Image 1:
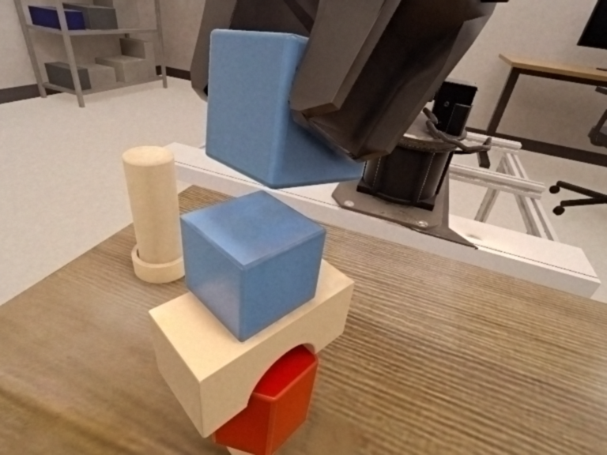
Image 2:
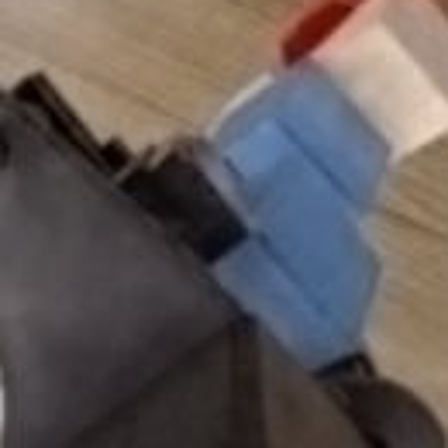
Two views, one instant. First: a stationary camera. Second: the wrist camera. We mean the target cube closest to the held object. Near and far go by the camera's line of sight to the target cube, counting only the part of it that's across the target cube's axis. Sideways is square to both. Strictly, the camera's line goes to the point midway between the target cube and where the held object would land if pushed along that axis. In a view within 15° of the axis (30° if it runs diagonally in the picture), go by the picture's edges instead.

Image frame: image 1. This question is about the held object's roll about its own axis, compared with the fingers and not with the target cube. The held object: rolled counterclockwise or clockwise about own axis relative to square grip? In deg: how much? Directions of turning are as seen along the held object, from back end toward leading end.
0 degrees

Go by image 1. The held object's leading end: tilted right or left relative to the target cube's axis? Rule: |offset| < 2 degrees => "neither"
left

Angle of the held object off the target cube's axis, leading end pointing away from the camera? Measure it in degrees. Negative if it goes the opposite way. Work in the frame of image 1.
-9

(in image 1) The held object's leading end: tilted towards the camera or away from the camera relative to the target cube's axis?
towards

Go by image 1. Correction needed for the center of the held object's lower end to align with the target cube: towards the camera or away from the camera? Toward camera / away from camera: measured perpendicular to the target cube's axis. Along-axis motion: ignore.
towards

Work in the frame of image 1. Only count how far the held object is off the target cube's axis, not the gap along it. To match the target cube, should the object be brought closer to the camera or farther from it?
Closer

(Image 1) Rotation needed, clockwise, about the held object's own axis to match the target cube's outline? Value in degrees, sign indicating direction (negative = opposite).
-3

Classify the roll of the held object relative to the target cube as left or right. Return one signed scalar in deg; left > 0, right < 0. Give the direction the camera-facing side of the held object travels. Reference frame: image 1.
3

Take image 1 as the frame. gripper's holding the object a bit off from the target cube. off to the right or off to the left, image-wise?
to the right

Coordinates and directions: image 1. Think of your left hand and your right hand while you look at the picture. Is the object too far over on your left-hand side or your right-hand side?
It's too far over on the right-hand side.

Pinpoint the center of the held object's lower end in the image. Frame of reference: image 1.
(284, 168)

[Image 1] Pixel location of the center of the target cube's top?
(254, 221)

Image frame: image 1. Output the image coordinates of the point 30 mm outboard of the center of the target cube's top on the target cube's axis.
(258, 113)

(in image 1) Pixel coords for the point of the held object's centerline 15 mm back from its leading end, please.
(292, 108)

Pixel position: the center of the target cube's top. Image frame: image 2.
(270, 197)

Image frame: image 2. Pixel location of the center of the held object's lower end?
(279, 244)

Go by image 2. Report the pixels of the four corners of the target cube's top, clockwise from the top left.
(176, 179), (271, 109), (370, 217), (269, 274)

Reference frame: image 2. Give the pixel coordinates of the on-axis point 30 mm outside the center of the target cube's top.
(219, 290)

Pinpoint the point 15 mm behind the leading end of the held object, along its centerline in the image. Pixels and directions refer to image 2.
(257, 284)

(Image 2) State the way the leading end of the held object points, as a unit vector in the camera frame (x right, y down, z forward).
[0.26, -0.43, 0.86]

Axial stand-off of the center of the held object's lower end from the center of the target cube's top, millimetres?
16.1 mm

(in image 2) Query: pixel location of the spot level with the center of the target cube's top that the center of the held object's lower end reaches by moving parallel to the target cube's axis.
(303, 197)

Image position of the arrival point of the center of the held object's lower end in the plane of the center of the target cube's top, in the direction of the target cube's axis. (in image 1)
(279, 220)
